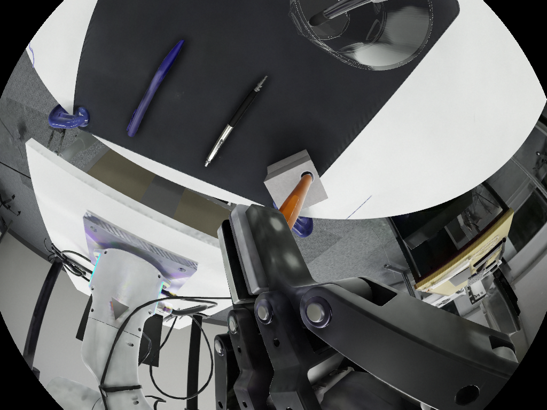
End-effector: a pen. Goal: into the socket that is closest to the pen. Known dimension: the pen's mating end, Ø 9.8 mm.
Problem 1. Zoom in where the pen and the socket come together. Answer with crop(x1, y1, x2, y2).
crop(260, 100, 360, 200)
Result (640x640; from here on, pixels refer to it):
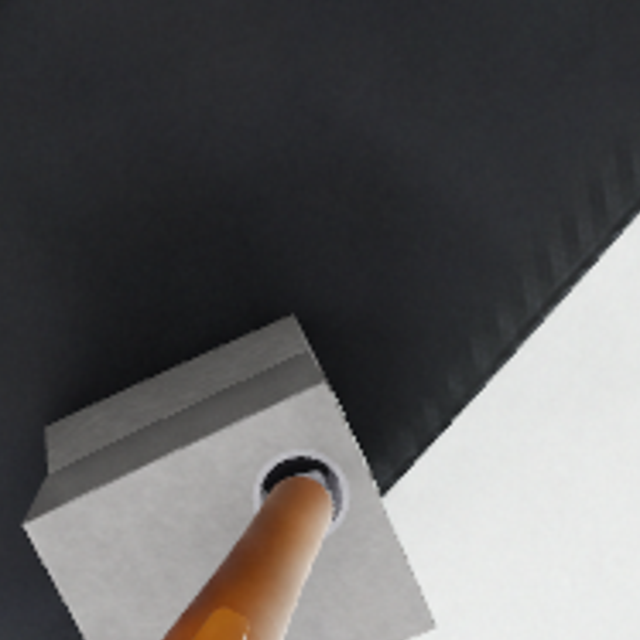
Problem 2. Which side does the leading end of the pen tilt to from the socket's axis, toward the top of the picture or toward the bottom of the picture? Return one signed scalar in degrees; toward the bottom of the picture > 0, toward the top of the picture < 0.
-1.4
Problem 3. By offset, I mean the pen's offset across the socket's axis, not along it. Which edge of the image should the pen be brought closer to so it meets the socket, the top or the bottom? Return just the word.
bottom
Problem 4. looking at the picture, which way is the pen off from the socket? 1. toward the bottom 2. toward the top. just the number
2
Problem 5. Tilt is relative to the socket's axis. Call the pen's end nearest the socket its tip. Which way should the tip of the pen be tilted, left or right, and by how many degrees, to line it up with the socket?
Left, 12.0 degrees
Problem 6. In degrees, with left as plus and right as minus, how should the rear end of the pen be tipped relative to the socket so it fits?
-12.0°
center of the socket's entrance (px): (301, 497)
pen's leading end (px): (316, 478)
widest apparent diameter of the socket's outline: 83 px
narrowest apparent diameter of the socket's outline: 80 px
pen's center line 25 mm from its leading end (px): (293, 520)
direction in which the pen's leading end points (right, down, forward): [0.30, -0.38, 0.88]
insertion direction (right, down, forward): [0.09, -0.37, 0.93]
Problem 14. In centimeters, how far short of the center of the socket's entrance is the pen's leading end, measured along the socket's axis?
Hard to tell from nearly end-on: probably 0 to 0.6 cm. A side view would help.
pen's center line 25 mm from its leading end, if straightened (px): (330, 518)
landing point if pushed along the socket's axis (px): (315, 475)
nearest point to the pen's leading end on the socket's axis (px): (302, 500)
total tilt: 12.0°
